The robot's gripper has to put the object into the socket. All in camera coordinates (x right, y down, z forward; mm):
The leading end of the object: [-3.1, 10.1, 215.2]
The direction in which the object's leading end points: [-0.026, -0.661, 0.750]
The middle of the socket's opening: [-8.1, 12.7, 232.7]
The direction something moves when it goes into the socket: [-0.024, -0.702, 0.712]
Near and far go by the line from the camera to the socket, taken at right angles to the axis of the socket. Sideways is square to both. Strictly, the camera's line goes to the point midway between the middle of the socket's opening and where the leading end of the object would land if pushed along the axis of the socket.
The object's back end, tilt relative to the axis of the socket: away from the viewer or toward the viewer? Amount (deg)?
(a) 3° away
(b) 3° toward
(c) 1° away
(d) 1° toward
b

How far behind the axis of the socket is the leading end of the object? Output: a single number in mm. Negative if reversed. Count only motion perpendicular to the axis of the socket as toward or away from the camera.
-14.2

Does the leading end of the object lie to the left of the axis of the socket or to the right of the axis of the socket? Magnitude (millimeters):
4.6 mm right

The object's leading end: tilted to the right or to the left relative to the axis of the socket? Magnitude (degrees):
0°
